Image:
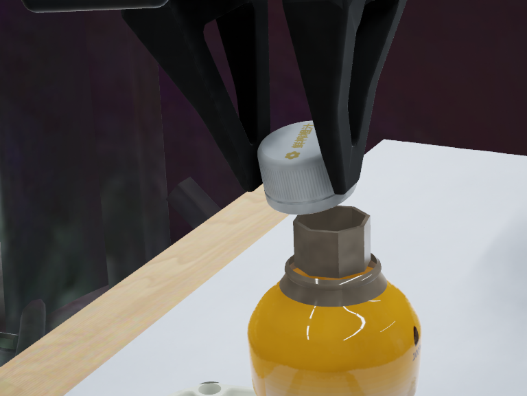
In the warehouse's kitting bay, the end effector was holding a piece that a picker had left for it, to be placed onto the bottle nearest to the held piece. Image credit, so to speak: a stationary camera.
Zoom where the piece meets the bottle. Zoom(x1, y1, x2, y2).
zoom(230, 100, 410, 280)
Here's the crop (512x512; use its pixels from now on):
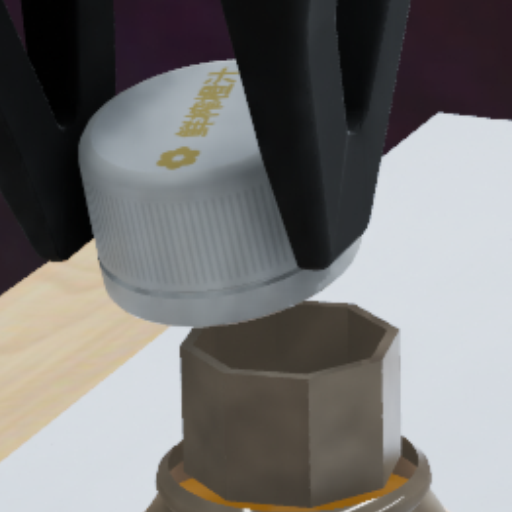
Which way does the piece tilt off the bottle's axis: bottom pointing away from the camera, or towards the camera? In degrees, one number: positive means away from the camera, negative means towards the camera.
9
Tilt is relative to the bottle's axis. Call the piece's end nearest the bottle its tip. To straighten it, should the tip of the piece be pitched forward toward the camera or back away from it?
The tip should be pitched forward toward the camera.
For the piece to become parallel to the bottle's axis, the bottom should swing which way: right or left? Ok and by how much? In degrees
left, 10°
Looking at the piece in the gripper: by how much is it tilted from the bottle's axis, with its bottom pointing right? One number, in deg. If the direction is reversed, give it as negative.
10
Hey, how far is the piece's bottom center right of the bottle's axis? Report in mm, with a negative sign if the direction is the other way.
-6.5
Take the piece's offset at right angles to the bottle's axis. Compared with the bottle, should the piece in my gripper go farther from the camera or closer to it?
It should go closer to the camera.
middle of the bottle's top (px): (290,337)
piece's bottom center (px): (233,258)
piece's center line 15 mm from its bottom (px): (208,148)
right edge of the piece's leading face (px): (362,235)
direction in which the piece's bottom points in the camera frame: [0.21, 0.85, 0.48]
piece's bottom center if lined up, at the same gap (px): (289,284)
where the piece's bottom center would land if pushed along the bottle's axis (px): (234,309)
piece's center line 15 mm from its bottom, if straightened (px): (229,138)
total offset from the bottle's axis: 11.3 mm
